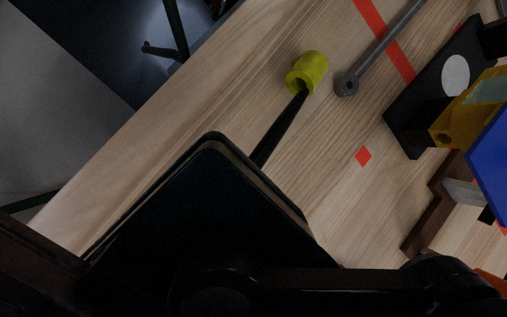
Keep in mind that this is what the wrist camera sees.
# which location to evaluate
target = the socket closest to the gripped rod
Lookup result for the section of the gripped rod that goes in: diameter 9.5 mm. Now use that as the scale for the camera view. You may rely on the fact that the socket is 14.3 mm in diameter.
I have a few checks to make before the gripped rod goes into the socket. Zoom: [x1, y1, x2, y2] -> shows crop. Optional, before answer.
[260, 50, 360, 150]
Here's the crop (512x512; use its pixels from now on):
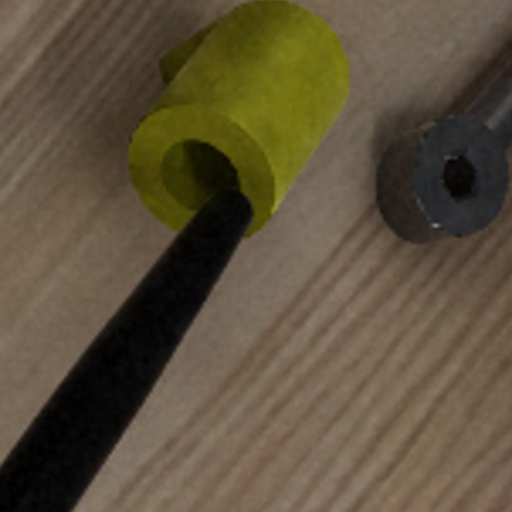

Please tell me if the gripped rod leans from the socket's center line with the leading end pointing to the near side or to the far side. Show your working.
Leading end at (233, 204)
50 mm back along its center line: (96, 402)
If it were straight, that would be at (85, 419)
The difference has a component of 18.8 px to the near side
At about 4.08 px/mm, that's 18.8 / 4.08 = 4.6 mm
Its back end leans asin(4.6 / 50) = 5° that way, so its leading end points to the far side
Answer: Far side

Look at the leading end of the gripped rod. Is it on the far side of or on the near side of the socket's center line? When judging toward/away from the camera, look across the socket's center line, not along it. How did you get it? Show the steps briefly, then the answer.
Leading end at (233, 204), socket at (199, 178)
Gap along the axis ≈ 5.0 mm
Pushed straight in, it lands at (246, 185)
Its miss has a component of 21.3 px to the near side
Scale that way ≈ 4.78 px/mm
Offset = 21.3 / 4.78 = 4.5 mm
Answer: Near side
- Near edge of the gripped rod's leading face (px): (246, 188)
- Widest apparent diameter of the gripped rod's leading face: 47 px
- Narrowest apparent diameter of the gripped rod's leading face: 40 px
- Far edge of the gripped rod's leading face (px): (222, 220)
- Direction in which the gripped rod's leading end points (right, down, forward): [0.50, -0.71, 0.50]
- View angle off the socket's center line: 44°
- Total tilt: 5°
